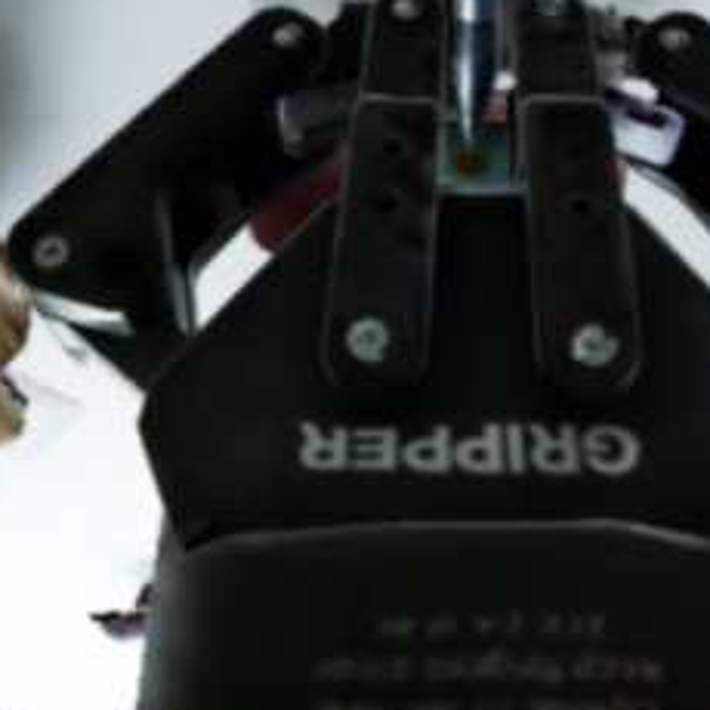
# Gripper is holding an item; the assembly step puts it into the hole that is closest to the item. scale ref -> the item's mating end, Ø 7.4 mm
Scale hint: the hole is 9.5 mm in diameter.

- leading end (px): (470, 149)
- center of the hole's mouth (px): (471, 163)
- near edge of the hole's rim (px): (470, 177)
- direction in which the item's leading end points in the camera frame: [0.02, 0.67, 0.74]
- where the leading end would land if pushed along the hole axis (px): (469, 164)
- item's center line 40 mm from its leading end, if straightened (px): (477, 6)

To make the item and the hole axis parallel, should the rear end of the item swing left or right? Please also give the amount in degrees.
0 degrees

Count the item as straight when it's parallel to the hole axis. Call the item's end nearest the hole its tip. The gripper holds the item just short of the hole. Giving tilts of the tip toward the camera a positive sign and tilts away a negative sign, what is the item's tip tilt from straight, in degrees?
-8°

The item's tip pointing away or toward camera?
away
